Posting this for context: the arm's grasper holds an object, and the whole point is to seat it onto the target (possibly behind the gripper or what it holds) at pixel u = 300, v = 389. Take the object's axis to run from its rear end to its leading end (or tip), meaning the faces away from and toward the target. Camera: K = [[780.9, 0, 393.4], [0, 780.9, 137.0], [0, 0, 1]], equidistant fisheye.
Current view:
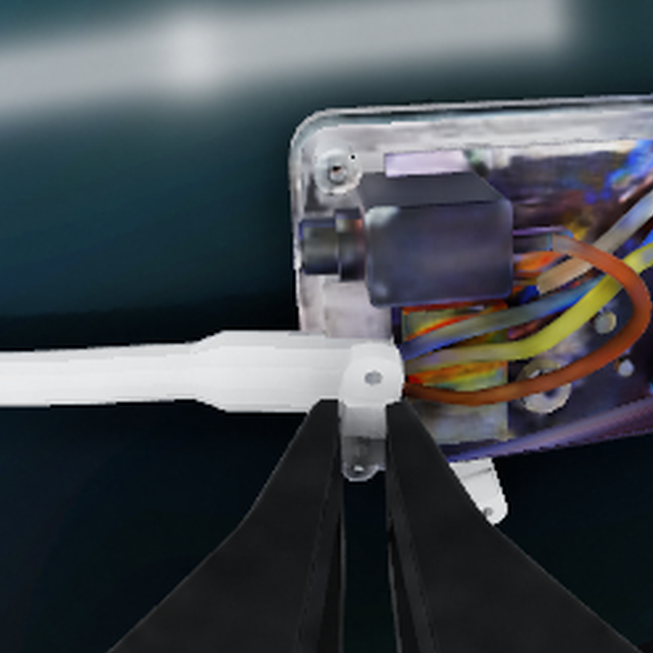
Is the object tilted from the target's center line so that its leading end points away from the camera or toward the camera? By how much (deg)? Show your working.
If it were straight, the object would be seen about 28° from end-on
It's seen about 44° from end-on
Its rear end leans 44 - 28 = 16° away from the camera, so its leading end points toward the camera
Answer: toward, 16°
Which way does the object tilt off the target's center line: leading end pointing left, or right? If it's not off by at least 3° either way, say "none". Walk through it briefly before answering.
Leading end at (366, 400)
10 mm back along its center line: (368, 454)
If it were straight, that would be at (374, 436)
The difference has a component of 7.8 px left
At about 7.95 px/mm, that's 7.8 / 7.95 = 1.0 mm
Its rear end leans asin(1.0 / 10) = 6° that way, so its leading end points right
Answer: right
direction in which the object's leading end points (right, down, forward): [-0.04, -0.42, 0.91]
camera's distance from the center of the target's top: 11.3 cm
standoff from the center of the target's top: 5.2 mm
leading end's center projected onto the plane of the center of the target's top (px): (363, 384)
